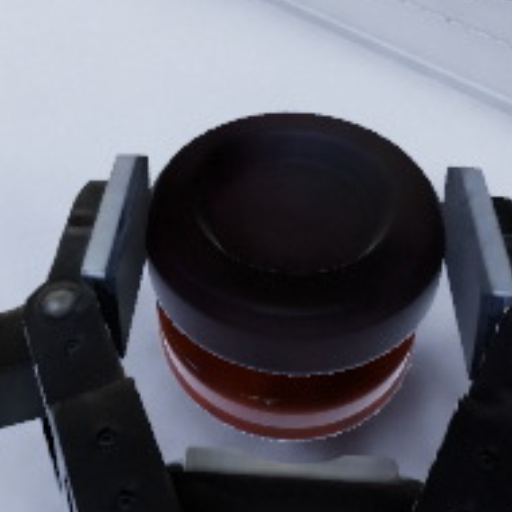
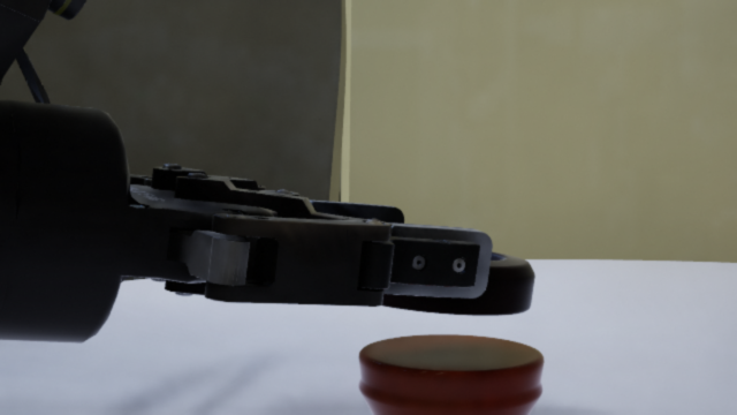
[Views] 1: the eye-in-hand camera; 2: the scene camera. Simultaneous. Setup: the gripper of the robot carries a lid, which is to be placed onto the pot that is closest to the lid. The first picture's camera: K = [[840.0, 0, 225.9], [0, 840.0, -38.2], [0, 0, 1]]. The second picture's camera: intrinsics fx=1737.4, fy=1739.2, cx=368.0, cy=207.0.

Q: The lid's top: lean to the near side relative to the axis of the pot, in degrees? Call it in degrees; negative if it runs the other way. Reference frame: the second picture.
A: -2.8
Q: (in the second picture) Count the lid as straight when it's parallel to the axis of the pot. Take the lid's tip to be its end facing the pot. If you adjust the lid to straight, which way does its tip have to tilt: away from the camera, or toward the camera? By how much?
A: Away from the camera, 2.8 degrees
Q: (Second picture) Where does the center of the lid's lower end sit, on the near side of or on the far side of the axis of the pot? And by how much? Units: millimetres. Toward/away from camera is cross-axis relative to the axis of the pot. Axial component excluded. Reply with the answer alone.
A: Near side, 3.9 mm
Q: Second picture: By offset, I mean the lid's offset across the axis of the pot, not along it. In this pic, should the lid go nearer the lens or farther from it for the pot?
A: Farther
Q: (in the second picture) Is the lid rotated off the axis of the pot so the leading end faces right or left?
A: Left
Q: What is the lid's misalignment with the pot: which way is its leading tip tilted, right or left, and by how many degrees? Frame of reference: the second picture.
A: Left, 4.1 degrees
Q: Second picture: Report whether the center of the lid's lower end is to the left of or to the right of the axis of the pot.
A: Left
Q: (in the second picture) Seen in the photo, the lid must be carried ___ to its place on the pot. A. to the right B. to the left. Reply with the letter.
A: A
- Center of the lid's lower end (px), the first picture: [291, 251]
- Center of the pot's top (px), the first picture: [286, 279]
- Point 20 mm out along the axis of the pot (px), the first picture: [288, 223]
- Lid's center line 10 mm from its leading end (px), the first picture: [292, 218]
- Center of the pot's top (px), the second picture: [451, 351]
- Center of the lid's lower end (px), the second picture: [435, 300]
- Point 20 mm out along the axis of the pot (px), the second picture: [452, 295]
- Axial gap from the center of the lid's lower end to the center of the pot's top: 18.7 mm
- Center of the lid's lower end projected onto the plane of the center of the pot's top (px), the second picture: [434, 353]
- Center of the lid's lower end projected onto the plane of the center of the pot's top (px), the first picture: [290, 303]
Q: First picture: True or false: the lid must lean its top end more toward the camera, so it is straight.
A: True
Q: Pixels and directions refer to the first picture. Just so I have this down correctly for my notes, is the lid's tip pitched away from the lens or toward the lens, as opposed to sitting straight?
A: Toward
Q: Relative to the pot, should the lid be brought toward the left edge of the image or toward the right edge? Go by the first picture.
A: It should be brought toward the left edge.
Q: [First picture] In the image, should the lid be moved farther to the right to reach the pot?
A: No
